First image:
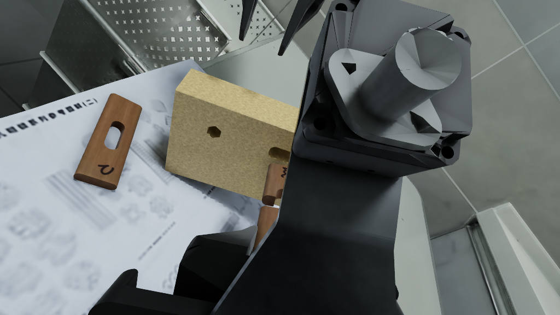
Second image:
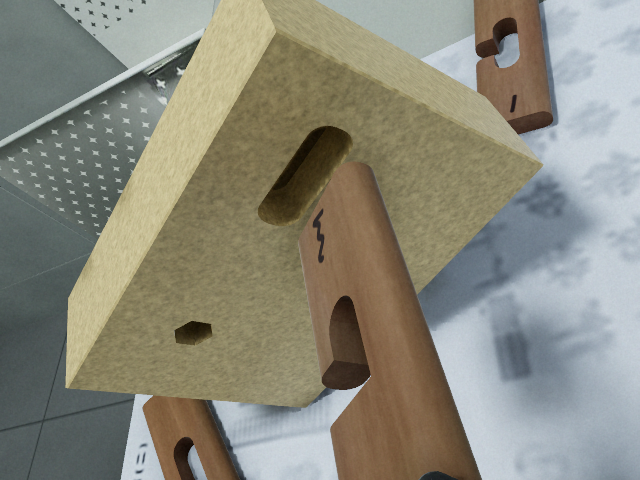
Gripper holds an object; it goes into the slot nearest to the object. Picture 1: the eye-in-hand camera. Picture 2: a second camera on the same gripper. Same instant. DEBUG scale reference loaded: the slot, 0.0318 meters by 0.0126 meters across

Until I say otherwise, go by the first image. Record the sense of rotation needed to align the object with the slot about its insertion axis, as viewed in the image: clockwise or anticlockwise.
clockwise
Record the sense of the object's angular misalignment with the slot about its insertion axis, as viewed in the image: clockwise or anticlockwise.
anticlockwise
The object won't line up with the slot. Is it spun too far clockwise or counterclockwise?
It's spun 9.4° too far counterclockwise.
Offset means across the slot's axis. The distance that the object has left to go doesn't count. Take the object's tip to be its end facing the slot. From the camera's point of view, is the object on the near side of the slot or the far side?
The far side.
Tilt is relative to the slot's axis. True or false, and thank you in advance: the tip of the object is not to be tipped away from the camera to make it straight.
True
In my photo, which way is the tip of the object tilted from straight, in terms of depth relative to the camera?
Away from the camera
